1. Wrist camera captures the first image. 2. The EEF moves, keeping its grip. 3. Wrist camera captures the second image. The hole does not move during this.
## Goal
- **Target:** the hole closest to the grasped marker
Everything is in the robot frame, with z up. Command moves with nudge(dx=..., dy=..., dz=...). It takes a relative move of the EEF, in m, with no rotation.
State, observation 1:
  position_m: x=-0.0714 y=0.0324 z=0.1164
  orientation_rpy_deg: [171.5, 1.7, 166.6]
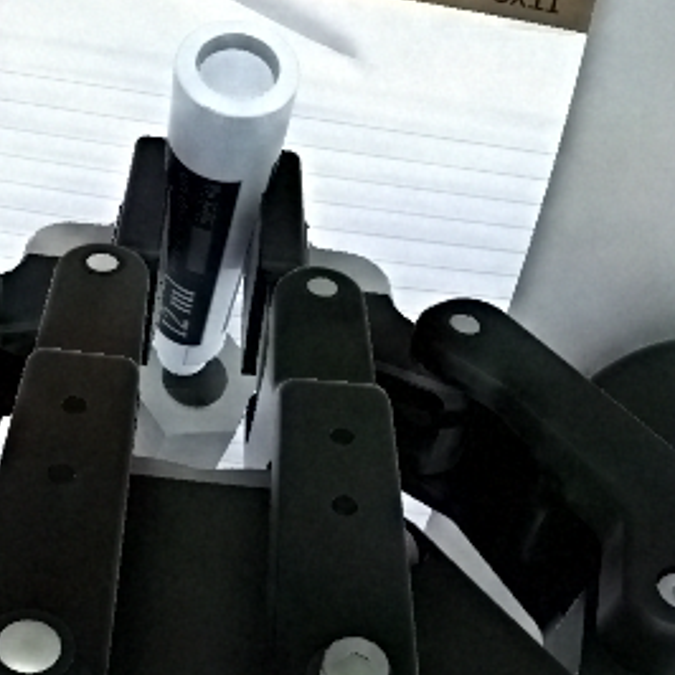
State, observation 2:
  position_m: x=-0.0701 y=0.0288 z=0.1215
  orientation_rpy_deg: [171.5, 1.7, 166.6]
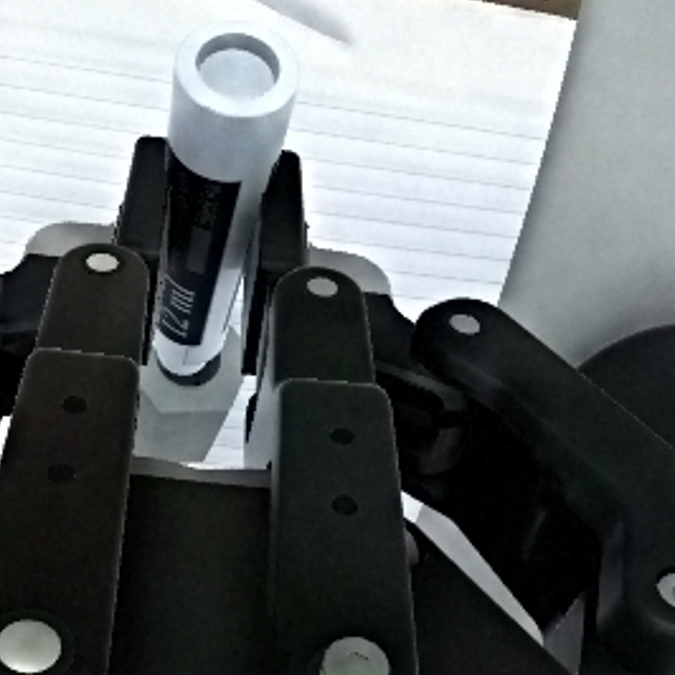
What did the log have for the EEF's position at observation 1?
x=-0.0714 y=0.0324 z=0.1164

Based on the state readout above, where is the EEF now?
x=-0.0701 y=0.0288 z=0.1215

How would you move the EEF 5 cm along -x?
nudge(dx=-0.0500, dy=0.0000, dz=0.0000)
